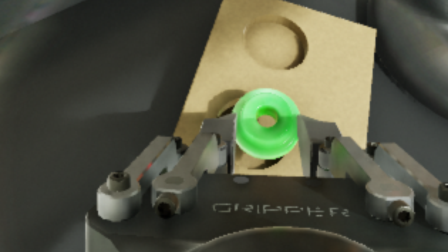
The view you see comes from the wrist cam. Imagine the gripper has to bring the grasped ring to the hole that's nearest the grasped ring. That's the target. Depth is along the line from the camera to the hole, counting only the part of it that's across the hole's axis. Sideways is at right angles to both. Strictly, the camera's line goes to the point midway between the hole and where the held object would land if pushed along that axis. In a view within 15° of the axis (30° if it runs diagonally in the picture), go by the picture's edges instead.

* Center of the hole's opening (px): [252, 131]
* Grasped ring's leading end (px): [265, 125]
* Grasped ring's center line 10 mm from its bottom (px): [266, 118]
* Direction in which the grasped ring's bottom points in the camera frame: [0.04, 0.53, 0.85]
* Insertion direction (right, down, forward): [-0.15, 0.62, 0.77]
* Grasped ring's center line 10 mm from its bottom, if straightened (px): [270, 115]
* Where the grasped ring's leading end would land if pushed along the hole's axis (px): [260, 136]

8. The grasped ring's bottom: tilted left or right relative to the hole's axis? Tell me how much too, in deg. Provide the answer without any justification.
Right, 6°

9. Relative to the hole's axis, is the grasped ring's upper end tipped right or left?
Left

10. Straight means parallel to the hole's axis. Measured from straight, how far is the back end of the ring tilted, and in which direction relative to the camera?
11°, toward the camera

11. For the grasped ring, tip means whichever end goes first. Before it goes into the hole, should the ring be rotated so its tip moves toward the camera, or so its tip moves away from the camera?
It should be rotated so its tip moves toward the camera.
